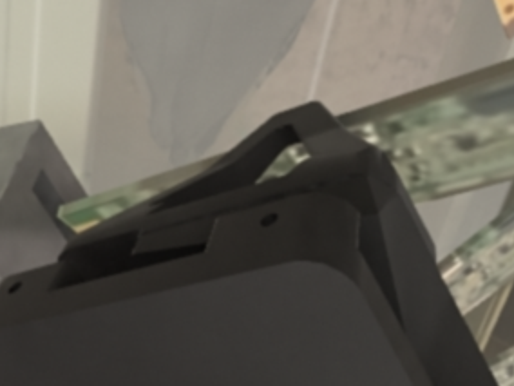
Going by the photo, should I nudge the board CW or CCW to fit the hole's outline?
Nudge it 8.3° CW.
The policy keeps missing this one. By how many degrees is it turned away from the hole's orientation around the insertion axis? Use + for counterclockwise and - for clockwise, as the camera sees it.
8.3°
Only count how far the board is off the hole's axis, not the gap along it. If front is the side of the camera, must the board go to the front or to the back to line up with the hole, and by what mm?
To the front, 6.9 mm.
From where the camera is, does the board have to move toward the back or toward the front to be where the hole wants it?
front
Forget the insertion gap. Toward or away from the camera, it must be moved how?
Toward the camera
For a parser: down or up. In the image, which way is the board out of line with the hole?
down
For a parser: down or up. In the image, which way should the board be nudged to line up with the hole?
up
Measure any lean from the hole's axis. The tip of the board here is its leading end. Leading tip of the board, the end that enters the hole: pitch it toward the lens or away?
Toward the lens
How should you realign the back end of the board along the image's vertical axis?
Tilt it down
